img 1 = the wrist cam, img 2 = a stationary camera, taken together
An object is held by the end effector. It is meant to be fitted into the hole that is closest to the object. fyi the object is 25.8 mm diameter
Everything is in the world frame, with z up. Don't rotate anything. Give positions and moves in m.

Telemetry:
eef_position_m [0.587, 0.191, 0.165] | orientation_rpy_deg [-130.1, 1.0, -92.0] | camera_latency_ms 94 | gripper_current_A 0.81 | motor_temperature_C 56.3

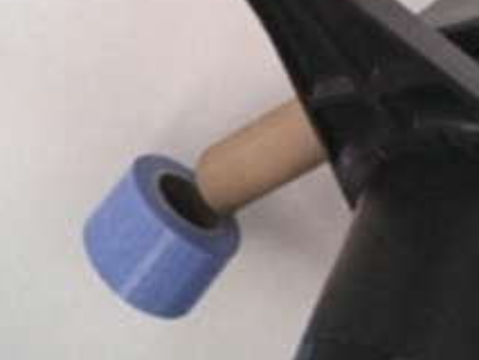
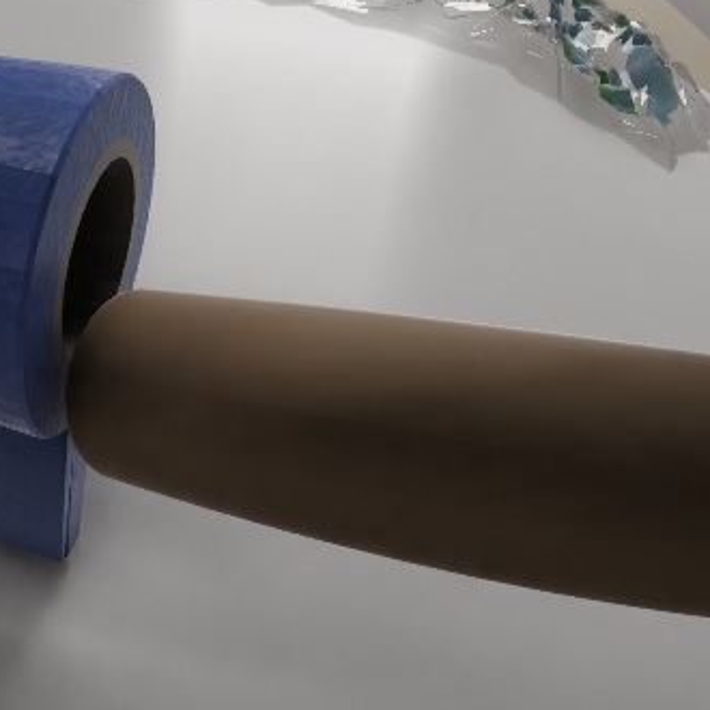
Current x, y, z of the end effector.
[0.587, 0.191, 0.165]
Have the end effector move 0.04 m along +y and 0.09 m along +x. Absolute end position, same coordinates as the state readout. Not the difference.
[0.677, 0.231, 0.165]
